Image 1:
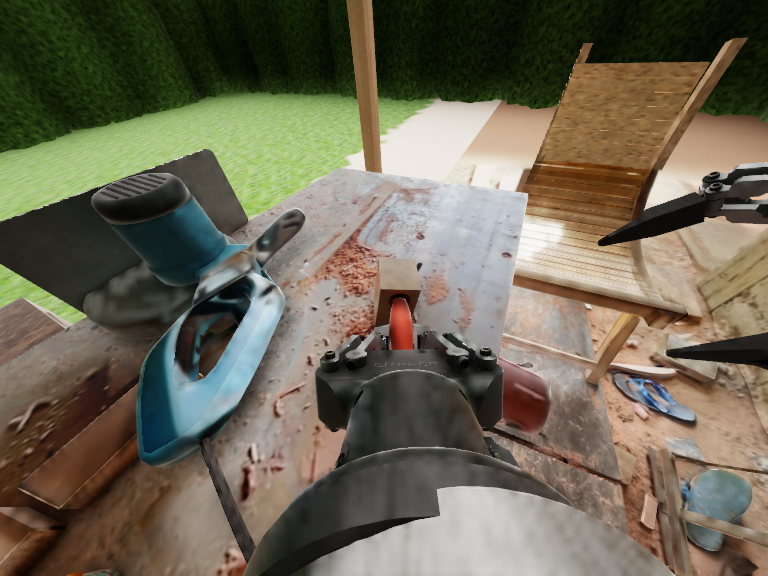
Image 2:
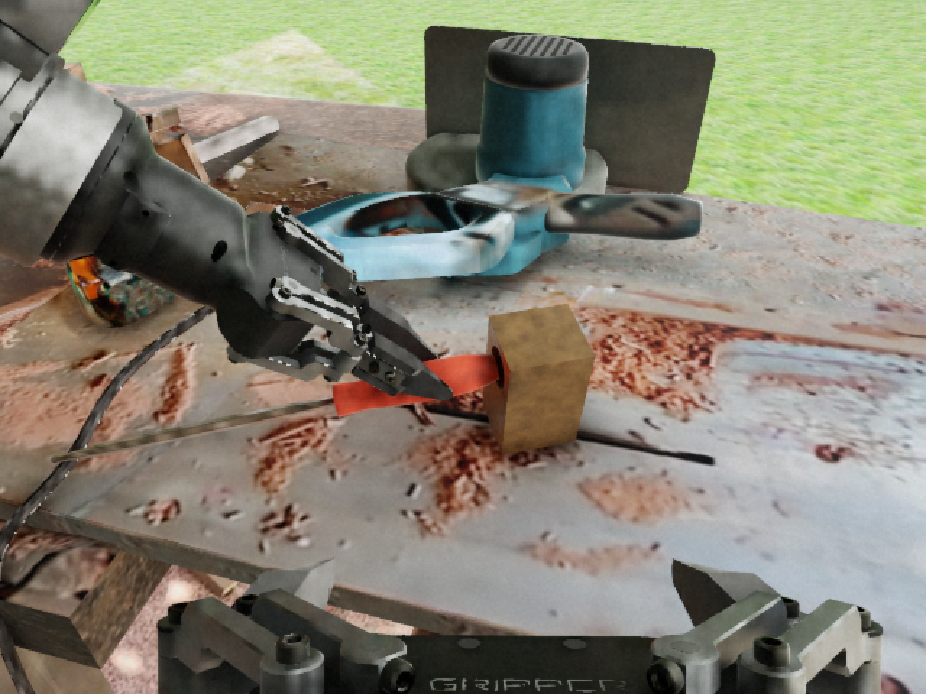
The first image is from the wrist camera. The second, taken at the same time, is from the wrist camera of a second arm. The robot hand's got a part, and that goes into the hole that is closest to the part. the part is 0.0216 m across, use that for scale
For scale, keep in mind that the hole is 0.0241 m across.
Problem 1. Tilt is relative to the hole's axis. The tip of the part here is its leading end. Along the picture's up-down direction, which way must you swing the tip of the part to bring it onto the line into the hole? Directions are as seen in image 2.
Downward
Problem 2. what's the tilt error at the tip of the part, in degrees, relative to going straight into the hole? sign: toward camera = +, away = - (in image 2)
+6°
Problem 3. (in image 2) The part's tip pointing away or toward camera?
toward
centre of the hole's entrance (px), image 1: [399, 300]
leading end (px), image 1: [399, 301]
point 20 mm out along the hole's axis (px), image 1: [401, 316]
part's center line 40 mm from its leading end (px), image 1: [401, 336]
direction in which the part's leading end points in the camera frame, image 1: [-0.01, -0.81, 0.58]
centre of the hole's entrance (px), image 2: [497, 367]
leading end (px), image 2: [495, 367]
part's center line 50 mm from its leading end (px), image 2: [405, 386]
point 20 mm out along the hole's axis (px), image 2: [462, 373]
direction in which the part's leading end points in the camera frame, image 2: [0.98, -0.20, 0.09]
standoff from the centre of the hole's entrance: 1 mm
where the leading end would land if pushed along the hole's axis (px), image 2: [497, 366]
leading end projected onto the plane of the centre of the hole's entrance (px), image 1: [399, 300]
